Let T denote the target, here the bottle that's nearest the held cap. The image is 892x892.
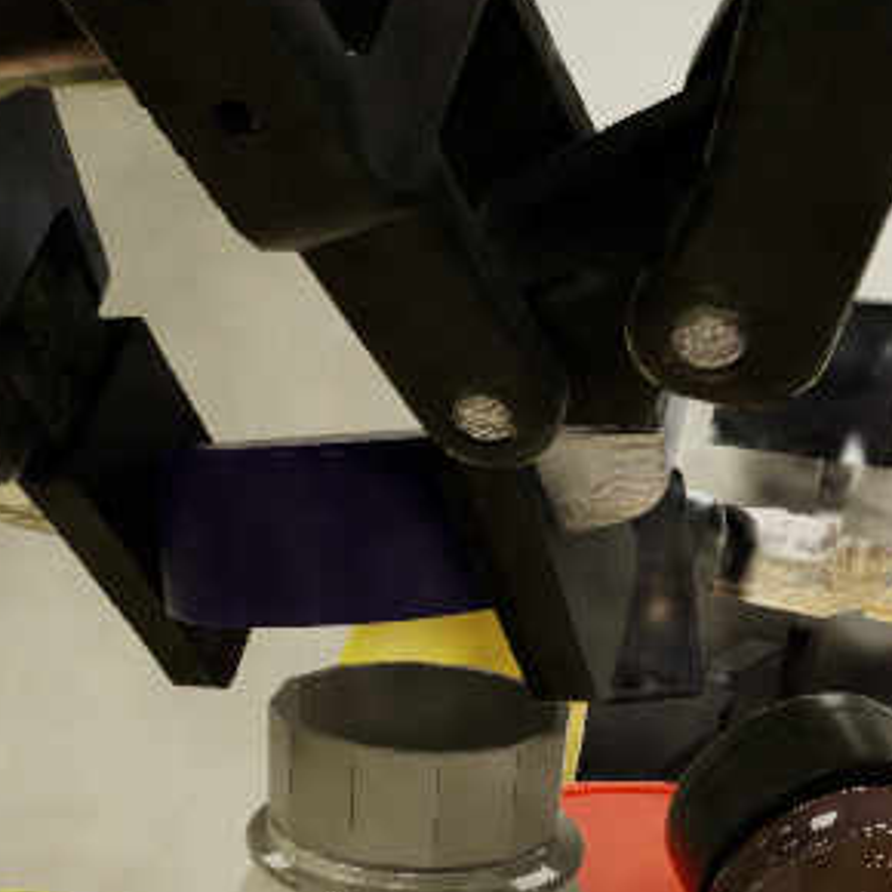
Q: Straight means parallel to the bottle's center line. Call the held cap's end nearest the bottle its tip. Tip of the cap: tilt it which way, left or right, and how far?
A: 6° to the left

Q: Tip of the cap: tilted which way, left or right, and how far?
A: 6° to the right

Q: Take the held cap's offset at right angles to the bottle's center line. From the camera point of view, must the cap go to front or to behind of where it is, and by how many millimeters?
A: To behind, 5 mm

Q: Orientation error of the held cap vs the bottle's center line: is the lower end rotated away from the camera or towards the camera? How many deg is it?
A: Towards, 6 deg

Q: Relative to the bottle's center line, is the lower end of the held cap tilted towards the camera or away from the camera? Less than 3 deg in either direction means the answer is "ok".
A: Towards

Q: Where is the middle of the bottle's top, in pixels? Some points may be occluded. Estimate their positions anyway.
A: [422, 703]

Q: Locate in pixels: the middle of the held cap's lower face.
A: [358, 601]

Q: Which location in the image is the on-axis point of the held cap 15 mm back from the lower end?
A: [348, 456]

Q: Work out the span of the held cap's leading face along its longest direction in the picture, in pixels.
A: 379 px

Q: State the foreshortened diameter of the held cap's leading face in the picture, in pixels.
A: 52 px

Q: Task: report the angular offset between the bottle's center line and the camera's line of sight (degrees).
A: 72 deg

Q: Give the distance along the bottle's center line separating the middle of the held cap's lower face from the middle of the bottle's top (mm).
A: 13 mm

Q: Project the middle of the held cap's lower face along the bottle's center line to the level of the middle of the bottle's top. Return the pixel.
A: [354, 714]

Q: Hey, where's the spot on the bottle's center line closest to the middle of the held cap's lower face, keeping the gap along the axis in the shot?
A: [428, 593]
